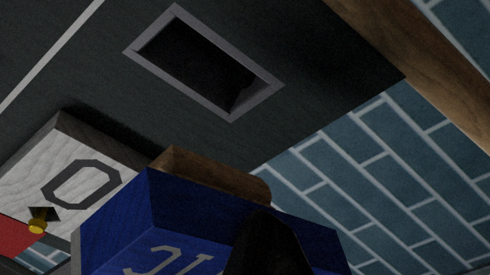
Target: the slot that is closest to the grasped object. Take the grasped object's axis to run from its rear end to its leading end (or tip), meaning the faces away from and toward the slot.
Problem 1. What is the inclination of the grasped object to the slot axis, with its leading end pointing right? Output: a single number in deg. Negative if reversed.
-12.5
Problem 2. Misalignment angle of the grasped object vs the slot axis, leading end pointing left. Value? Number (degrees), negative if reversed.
+12.5
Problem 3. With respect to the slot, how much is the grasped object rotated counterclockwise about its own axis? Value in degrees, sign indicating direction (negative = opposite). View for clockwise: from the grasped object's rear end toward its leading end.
+0.4
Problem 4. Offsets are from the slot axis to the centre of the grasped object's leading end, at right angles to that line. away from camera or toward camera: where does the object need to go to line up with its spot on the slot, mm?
toward camera, 12 mm
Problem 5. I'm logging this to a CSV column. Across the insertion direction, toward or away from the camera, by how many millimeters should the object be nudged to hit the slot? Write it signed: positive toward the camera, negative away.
12
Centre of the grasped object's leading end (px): (203, 174)
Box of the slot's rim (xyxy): [137, 16, 269, 113]
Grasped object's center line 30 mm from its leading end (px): (221, 262)
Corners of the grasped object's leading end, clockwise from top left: (138, 171), (171, 142), (262, 177), (229, 201)
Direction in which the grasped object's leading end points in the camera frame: [-0.19, -0.75, 0.63]
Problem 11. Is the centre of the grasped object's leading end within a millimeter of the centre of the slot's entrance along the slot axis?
No
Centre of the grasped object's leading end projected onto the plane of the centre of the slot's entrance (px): (208, 94)
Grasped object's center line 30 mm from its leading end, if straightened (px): (198, 262)
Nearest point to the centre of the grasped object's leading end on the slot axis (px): (199, 149)
